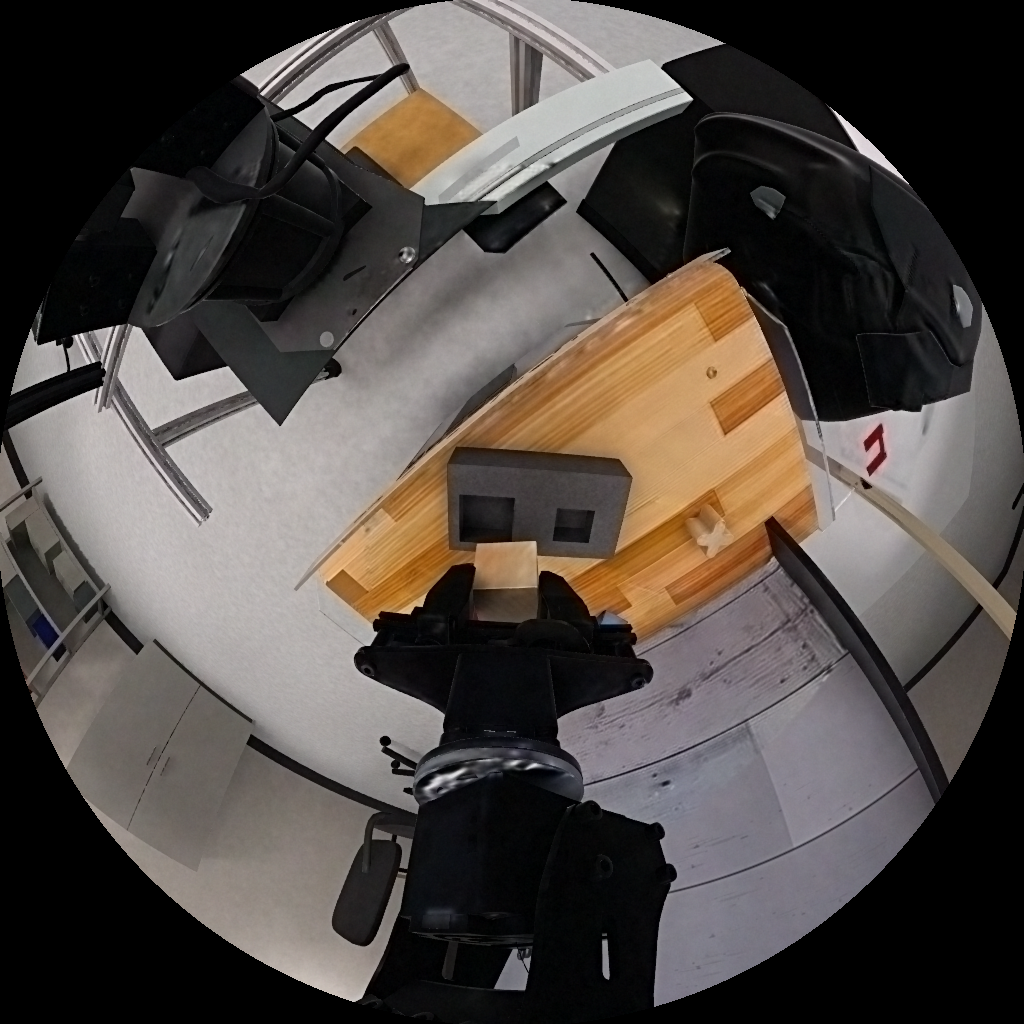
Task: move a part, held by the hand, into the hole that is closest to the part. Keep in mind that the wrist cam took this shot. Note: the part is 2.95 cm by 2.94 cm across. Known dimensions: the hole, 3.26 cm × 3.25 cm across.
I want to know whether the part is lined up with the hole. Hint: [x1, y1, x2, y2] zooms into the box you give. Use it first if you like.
[370, 400, 560, 590]
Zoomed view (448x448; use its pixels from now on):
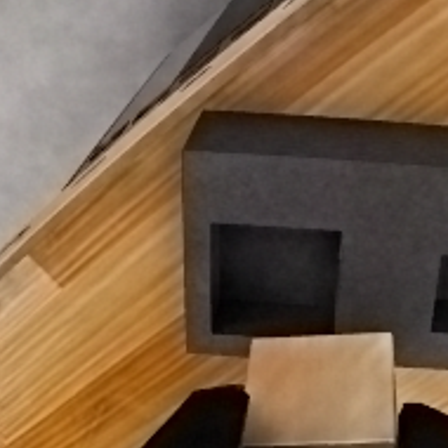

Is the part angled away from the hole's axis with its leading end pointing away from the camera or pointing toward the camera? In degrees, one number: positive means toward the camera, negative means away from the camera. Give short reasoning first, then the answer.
Leading end at (328, 382)
10 mm back along its center line: (326, 417)
If it were straight, that would be at (327, 411)
The difference has a component of 6.2 px away from the camera
At about 3.7 px/mm, that's 6.2 / 3.7 = 1.7 mm
Its back end leans asin(1.7 / 10) = 10° that way, so its leading end points toward the camera
So: 10

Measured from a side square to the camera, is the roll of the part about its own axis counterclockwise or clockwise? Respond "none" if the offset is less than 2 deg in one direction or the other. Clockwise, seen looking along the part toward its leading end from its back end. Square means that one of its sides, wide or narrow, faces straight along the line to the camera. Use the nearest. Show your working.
Across its leading end, its midline runs from (262, 385) to (395, 379)
Square to the camera, that would run from (261, 379) to (395, 386)
So it's rolled about 8° counterclockwise
So: counterclockwise

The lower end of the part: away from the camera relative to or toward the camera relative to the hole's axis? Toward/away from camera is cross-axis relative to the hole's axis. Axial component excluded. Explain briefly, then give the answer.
Leading end at (328, 382), hole at (274, 284)
Gap along the axis ≈ 35.1 mm
Pushed straight in, it lands at (331, 300)
Its miss has a component of 10.3 px away from the camera
Scale that way ≈ 3.39 px/mm
Offset = 10.3 / 3.39 = 3.0 mm
So: away

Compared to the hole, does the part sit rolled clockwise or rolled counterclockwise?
counterclockwise

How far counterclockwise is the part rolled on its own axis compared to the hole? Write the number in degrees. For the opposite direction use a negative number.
9

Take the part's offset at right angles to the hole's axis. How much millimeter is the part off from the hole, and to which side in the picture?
14.8 mm to the right
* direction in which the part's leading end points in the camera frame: [0.03, -0.62, 0.79]
